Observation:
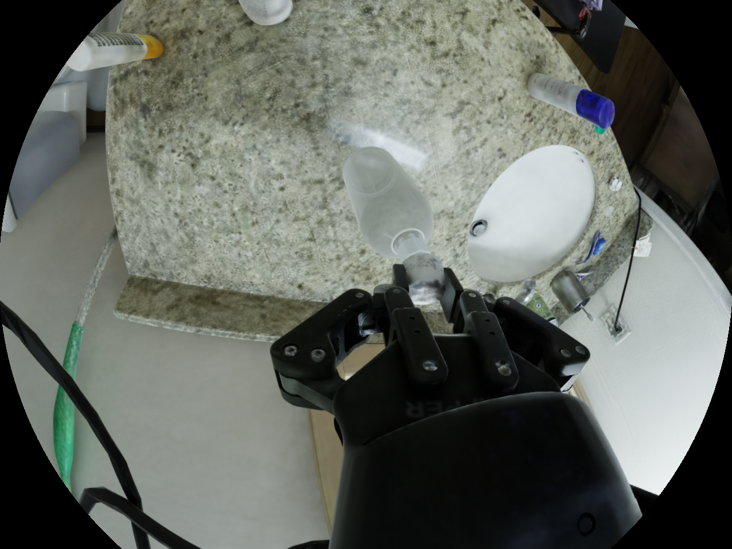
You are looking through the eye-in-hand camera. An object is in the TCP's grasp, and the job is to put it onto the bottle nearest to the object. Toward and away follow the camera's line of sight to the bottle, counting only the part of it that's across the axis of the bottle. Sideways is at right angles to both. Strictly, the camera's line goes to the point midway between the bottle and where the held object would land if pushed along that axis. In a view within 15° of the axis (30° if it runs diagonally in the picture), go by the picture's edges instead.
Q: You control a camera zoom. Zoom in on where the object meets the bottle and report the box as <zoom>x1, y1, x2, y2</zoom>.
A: <zoom>380, 220, 480, 320</zoom>
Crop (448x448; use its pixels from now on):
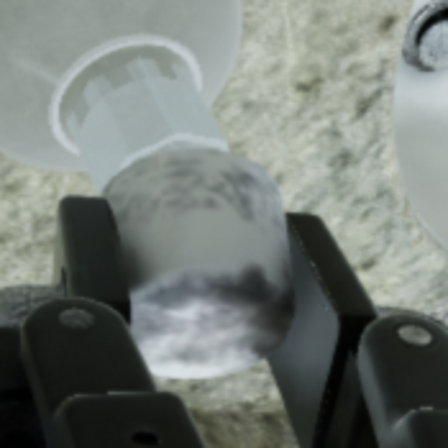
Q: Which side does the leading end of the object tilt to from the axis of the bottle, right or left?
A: right
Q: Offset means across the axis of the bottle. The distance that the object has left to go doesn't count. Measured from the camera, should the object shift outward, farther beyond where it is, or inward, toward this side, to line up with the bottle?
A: Outward
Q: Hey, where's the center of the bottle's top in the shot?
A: x=170, y=187
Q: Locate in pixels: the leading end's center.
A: x=189, y=210
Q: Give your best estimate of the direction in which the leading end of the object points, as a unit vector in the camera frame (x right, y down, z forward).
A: [0.07, -0.80, 0.60]
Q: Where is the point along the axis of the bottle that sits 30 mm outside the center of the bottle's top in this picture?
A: x=240, y=332
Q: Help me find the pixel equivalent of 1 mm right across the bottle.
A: 6.3
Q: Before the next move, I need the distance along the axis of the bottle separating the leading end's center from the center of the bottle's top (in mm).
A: 8 mm
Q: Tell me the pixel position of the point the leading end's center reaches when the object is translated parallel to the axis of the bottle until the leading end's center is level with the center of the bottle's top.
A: x=171, y=175
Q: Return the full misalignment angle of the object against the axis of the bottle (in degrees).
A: 17 degrees
